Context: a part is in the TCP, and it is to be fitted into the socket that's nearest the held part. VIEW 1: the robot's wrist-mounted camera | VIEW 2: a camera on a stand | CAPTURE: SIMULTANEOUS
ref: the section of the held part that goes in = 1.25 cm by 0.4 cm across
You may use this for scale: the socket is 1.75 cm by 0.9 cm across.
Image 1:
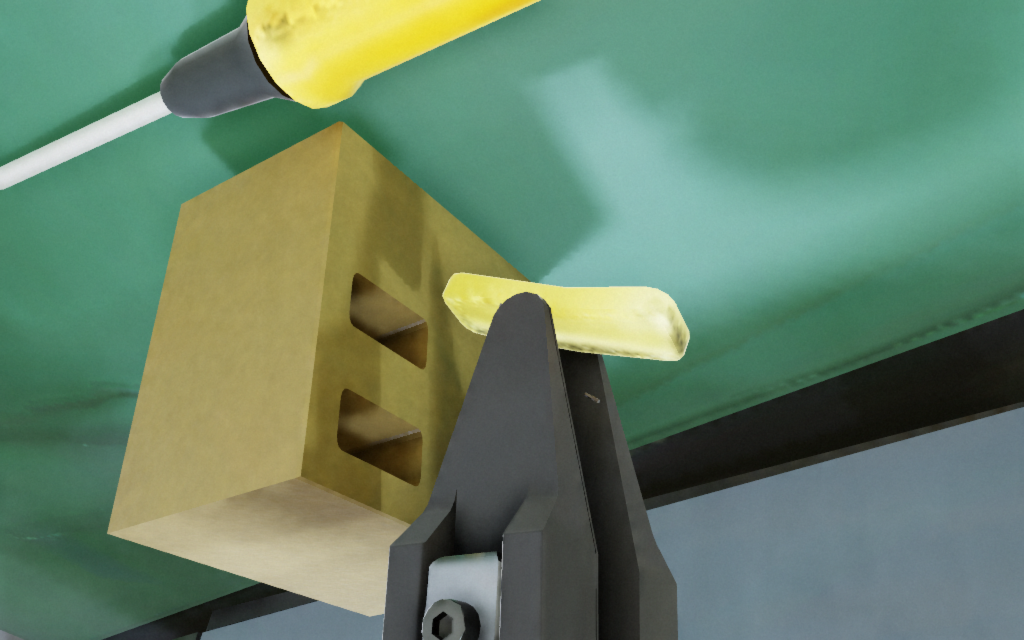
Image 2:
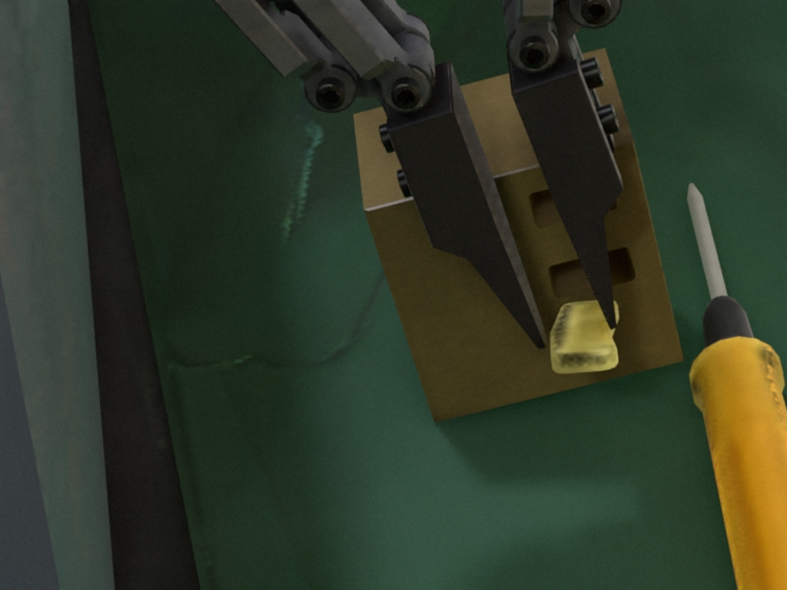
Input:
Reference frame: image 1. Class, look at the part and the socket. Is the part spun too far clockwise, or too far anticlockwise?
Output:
clockwise

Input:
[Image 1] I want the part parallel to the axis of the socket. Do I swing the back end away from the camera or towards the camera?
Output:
Away

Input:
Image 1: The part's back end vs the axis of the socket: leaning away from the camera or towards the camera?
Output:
Towards

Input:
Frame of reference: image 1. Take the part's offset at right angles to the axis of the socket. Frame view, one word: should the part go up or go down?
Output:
up

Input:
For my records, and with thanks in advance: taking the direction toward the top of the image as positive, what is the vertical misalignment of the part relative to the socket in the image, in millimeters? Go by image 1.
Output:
-1 mm

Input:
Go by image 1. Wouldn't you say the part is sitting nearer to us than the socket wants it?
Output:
No

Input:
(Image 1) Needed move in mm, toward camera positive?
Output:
2 mm

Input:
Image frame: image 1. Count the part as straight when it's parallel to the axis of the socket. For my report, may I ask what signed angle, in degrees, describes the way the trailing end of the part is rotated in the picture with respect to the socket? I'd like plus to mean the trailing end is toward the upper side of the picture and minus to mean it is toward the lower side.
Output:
-22°

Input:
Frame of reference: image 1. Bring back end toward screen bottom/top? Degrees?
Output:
Toward screen top, 22°

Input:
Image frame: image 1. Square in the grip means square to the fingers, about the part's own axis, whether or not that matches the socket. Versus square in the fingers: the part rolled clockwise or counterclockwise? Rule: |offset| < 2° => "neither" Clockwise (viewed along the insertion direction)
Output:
Clockwise
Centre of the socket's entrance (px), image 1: (390, 322)
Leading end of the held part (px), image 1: (456, 303)
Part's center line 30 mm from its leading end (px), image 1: (643, 326)
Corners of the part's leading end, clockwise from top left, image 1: (445, 271), (477, 310), (467, 333), (433, 294)
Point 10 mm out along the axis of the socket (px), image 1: (444, 302)
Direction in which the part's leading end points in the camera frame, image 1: [-0.83, -0.11, 0.54]
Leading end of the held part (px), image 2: (589, 309)
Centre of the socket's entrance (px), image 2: (591, 273)
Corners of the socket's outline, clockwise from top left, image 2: (546, 266), (628, 245), (637, 279), (555, 300)
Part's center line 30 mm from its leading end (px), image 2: (580, 355)
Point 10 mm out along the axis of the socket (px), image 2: (599, 302)
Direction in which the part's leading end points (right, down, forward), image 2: [0.15, -0.28, 0.95]
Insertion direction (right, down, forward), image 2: [-0.07, -0.59, 0.80]
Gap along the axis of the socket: 10 mm
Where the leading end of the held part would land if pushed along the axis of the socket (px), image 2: (582, 279)
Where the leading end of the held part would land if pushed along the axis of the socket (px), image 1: (400, 323)
